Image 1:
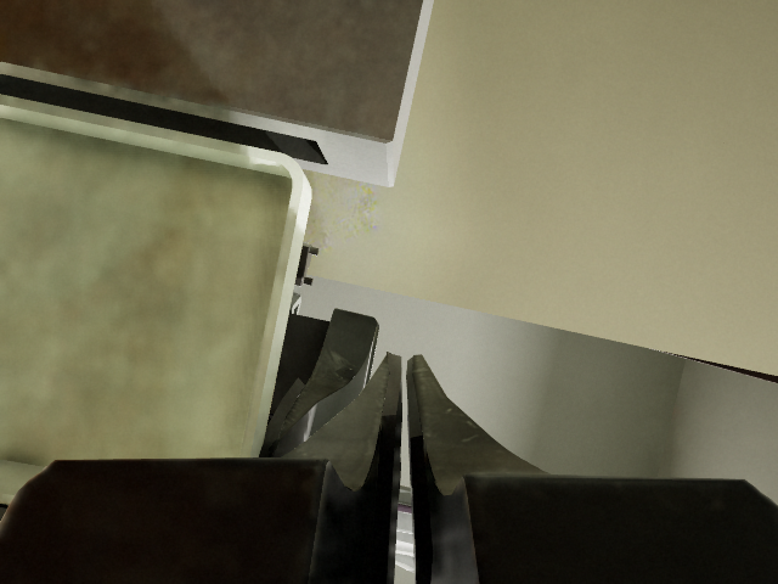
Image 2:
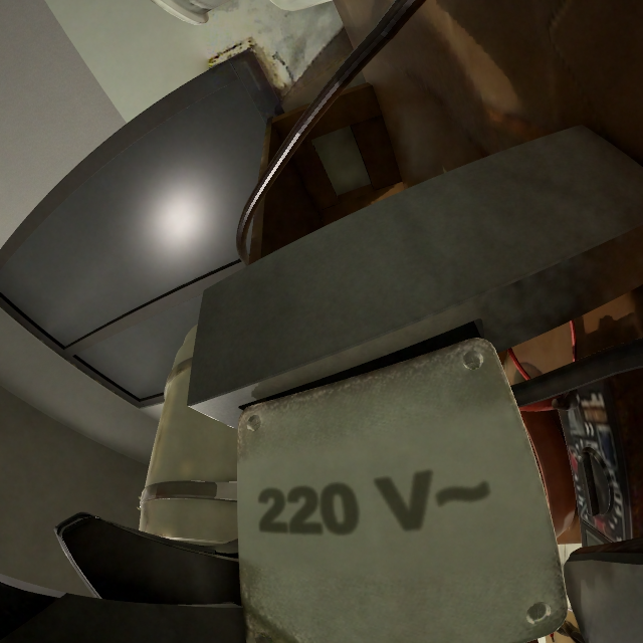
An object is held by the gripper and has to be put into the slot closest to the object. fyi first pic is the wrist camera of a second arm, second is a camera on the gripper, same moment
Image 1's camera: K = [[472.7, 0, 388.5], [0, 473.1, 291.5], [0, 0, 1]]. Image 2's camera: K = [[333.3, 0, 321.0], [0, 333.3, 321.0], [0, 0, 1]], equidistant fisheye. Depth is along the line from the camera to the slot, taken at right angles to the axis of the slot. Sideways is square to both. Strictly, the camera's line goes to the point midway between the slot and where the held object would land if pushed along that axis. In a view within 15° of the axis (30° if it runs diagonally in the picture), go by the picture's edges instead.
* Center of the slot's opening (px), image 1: (130, 113)
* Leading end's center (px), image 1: (127, 129)
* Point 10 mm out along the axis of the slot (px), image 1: (120, 160)
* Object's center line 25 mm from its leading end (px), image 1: (105, 244)
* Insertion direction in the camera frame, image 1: [0.21, -0.98, -0.01]
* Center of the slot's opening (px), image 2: (358, 381)
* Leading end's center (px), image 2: (360, 385)
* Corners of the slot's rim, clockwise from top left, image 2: (236, 406), (481, 317), (485, 347), (266, 422)
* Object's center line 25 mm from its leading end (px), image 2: (373, 465)
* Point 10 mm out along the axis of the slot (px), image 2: (363, 409)
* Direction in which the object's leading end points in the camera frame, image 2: [-0.09, -0.78, 0.63]
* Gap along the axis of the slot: 2.9 mm
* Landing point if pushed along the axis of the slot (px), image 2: (358, 377)
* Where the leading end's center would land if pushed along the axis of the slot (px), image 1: (130, 115)

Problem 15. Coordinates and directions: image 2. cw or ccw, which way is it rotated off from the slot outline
cw

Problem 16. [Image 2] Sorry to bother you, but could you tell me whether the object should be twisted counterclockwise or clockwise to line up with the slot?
Counterclockwise

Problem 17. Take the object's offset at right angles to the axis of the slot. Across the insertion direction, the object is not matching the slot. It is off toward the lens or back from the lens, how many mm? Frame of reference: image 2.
Toward the lens, 2.4 mm.

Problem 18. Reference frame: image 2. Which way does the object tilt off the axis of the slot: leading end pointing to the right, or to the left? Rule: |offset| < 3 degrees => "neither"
neither

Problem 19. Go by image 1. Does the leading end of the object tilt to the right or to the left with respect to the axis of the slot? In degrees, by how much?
Left, 0.9 degrees

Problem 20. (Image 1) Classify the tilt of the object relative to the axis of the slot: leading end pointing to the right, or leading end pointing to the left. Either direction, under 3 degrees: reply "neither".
neither
